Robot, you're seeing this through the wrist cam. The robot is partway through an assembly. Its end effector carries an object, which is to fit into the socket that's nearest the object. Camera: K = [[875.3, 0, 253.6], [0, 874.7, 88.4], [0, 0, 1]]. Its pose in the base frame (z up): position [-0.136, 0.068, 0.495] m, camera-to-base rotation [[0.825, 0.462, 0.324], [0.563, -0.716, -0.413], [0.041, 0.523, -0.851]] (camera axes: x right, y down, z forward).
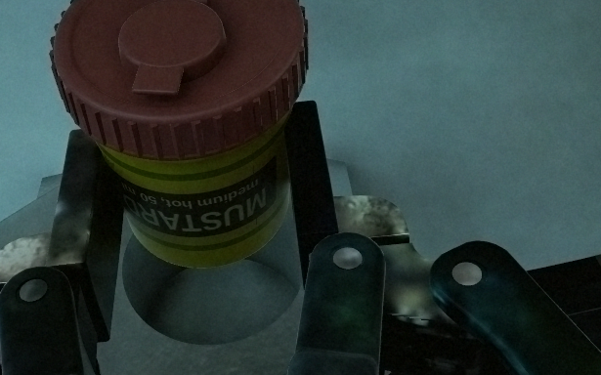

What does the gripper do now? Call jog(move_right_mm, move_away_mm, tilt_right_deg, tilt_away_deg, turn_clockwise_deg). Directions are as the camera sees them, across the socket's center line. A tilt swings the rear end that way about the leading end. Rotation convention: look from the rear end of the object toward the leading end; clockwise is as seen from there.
jog(-1.0, -0.8, 1, 0, 0)

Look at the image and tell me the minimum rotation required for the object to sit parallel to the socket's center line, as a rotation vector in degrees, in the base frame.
[0, 0, -1]

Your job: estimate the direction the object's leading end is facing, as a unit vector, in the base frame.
[0.61, -0.75, -0.25]

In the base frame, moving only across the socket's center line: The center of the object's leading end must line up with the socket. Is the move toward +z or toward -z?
+z
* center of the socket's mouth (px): (213, 260)
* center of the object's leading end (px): (208, 200)
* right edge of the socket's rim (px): (303, 244)
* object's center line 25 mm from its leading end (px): (196, 129)
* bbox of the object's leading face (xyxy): [127, 138, 289, 270]
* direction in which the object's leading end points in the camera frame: [0.07, 0.69, 0.72]
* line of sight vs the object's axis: 37°
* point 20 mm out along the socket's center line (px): (206, 213)

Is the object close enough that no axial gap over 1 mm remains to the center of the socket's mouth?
no
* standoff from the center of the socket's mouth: 24 mm
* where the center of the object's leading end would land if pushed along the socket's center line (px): (217, 256)
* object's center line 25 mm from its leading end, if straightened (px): (197, 129)
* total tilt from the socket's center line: 1°
